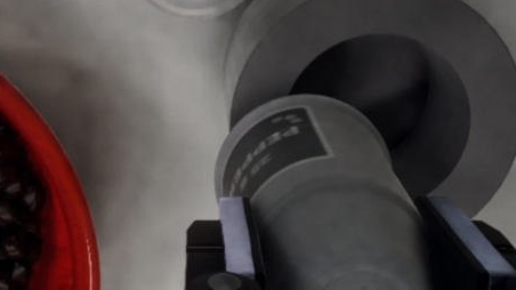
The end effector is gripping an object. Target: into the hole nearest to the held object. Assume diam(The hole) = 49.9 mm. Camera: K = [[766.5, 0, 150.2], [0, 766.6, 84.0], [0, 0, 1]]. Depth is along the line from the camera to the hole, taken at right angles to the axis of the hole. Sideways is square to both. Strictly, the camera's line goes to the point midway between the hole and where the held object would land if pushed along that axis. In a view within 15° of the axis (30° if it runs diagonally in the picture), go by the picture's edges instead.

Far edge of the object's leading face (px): (341, 248)
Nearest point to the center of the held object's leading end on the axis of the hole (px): (380, 131)
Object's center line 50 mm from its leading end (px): (338, 263)
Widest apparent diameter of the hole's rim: 191 px
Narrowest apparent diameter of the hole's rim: 175 px
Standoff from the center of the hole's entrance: 0.52 cm
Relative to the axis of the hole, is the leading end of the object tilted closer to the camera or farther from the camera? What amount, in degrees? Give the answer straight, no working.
Farther, 1°
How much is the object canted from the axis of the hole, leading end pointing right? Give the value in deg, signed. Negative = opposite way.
-1
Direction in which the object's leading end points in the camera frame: [0.04, -0.23, 0.97]
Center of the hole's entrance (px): (375, 125)
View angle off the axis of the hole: 22°
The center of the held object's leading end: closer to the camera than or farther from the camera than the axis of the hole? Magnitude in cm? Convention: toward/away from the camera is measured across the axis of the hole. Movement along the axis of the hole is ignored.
Farther, 0.17 cm
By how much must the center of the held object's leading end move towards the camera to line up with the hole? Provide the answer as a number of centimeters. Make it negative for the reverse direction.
0.17
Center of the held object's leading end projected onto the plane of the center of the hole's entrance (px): (298, 171)
